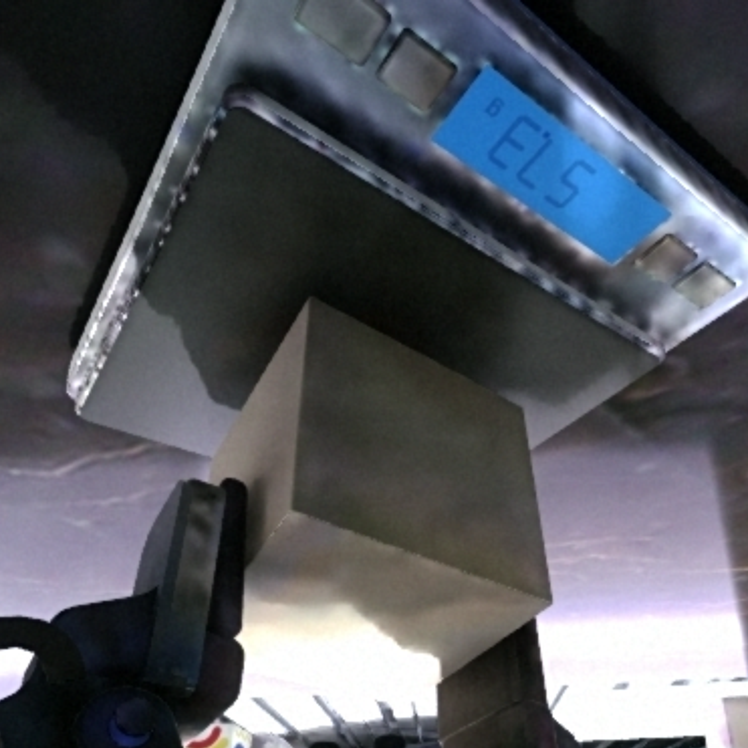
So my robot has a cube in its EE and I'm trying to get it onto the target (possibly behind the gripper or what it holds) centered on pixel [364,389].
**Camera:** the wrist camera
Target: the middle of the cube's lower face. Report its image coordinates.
(364, 433)

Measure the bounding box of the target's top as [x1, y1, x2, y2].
[71, 86, 674, 522]

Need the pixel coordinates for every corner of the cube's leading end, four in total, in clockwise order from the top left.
(310, 293), (524, 406), (401, 529), (211, 458)

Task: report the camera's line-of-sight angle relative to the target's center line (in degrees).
53

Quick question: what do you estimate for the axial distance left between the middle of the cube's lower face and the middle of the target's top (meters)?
0.0115

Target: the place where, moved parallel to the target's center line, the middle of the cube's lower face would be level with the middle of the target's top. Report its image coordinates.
(364, 389)

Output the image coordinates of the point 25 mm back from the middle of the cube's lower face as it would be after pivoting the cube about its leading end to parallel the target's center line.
(363, 536)

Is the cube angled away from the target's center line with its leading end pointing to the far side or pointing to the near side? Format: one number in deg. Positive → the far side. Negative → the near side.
12

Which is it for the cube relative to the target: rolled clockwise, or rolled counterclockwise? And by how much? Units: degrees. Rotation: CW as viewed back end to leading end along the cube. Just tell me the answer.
2° counterclockwise

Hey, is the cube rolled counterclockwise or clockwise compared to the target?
Counterclockwise

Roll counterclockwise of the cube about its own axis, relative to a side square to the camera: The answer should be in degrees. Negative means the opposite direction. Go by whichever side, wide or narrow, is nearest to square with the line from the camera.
-28
